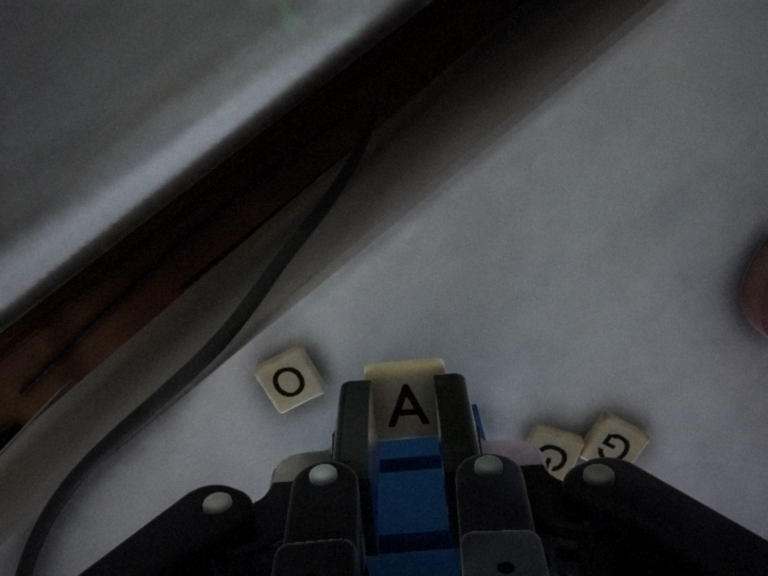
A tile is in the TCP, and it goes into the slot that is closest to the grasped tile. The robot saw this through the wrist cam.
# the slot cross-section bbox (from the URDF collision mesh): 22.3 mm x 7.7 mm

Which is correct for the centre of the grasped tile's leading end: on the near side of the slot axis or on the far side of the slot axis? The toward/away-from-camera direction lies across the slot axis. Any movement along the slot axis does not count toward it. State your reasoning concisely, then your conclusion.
Leading end at (410, 435), slot at (419, 541)
Gap along the axis ≈ 33.6 mm
Pushed straight in, it lands at (421, 550)
Its miss has a component of 9.6 px to the near side
Scale that way ≈ 2.48 px/mm
Offset = 9.6 / 2.48 = 3.9 mm
=> near side
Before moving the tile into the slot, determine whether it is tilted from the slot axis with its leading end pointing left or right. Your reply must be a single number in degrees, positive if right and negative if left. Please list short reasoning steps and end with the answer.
Leading end at (410, 435)
10 mm back along its center line: (406, 398)
If it were straight, that would be at (406, 398)
The difference has a component of 0.2 px right
At about 4.18 px/mm, that's 0.2 / 4.18 = 0.0 mm
Its back end leans asin(0.0 / 10) = 0° that way
=> 0
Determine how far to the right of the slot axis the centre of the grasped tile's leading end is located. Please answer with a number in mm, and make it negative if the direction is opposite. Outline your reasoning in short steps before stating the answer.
Leading end at (410, 435), slot at (419, 541)
Gap along the axis ≈ 33.6 mm
Pushed straight in, it lands at (421, 550)
Its miss has a component of 0.8 px right
Scale that way ≈ 3.84 px/mm
Offset = 0.8 / 3.84 = 0.2 mm
=> 0.2
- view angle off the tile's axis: 60°
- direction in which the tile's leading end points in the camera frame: [0.09, 0.95, 0.31]
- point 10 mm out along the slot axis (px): (416, 508)
